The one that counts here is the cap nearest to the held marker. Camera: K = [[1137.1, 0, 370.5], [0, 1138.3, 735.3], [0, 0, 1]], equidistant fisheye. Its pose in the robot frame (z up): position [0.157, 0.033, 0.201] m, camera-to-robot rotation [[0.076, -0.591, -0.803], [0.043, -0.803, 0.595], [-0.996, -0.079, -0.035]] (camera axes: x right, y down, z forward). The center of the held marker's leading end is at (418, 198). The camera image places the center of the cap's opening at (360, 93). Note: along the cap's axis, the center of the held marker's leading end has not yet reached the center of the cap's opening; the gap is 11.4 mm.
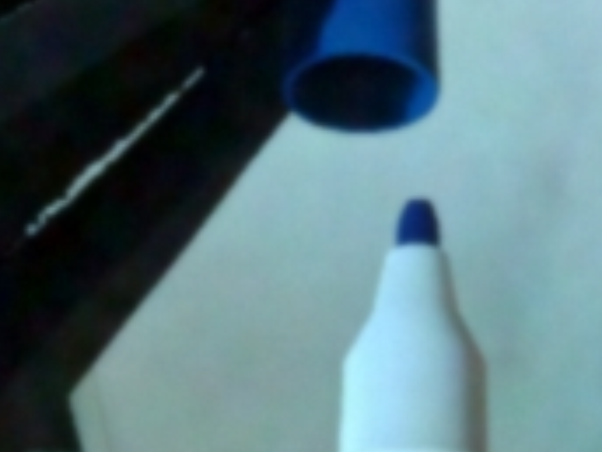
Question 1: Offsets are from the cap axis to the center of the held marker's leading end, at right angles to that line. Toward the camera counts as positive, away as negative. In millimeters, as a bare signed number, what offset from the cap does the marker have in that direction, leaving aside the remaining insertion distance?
-1.4
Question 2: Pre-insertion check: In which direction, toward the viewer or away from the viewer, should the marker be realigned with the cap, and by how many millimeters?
Toward the viewer, 1.4 mm
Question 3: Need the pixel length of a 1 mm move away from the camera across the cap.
5.6
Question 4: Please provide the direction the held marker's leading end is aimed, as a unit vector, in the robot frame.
[0.55, 0.83, 0.05]
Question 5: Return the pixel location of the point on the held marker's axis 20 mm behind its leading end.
(414, 392)
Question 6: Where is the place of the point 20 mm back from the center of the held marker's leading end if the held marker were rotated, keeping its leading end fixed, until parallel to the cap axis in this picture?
(417, 393)
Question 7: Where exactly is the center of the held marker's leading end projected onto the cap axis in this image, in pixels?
(357, 190)
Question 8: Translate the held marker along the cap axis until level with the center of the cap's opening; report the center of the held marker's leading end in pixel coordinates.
(418, 102)
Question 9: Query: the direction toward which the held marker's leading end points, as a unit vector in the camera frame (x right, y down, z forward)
[0.03, -1.00, 0.05]
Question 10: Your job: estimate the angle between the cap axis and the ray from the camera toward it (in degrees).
56°
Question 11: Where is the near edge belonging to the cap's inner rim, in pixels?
(359, 53)
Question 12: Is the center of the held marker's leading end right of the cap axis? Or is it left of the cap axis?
Right
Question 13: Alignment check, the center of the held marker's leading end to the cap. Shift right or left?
Left
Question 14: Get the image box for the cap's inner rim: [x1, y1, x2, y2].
[290, 54, 429, 129]
